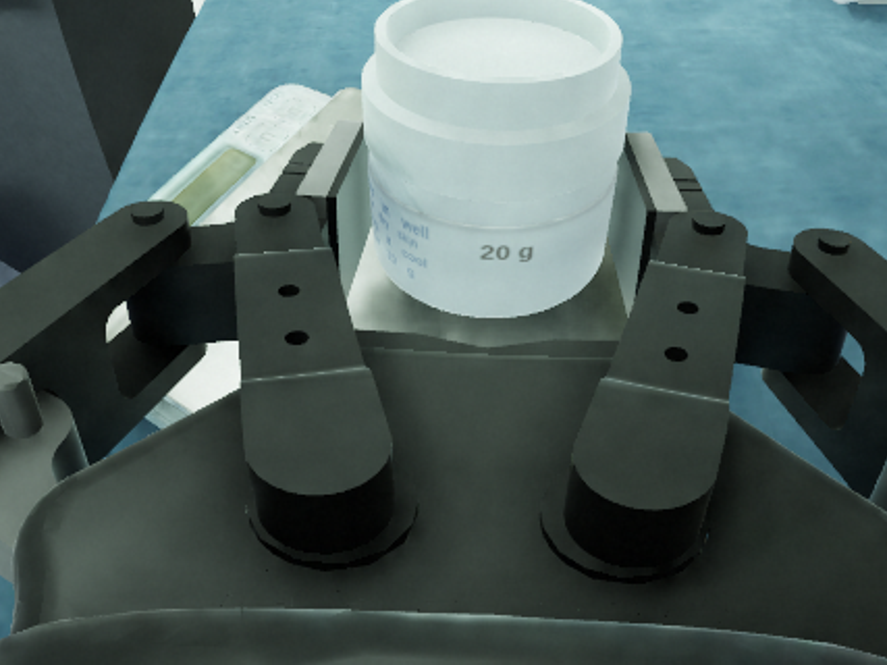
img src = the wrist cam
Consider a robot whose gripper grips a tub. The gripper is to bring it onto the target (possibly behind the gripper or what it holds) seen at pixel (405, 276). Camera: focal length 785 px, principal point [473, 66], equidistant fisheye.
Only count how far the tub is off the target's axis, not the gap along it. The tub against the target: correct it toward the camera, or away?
toward the camera
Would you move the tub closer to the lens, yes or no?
Yes
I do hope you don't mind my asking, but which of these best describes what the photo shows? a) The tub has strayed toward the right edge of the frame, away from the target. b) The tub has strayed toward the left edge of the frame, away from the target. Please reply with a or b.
a
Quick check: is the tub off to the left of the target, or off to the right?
It's off to the right.
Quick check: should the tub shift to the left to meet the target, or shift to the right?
It should shift to the left.
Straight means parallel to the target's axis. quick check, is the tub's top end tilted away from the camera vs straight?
yes
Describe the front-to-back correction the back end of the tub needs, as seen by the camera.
Leaning toward the camera
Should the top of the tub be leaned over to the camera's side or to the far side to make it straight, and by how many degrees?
To the camera's side, 10 degrees.
